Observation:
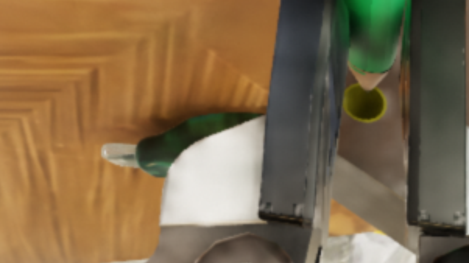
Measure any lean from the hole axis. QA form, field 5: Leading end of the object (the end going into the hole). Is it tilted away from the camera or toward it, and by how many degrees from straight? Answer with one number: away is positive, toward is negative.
11°
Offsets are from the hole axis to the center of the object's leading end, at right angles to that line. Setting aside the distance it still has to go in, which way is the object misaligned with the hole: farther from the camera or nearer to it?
Farther
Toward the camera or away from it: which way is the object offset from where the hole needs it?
Away
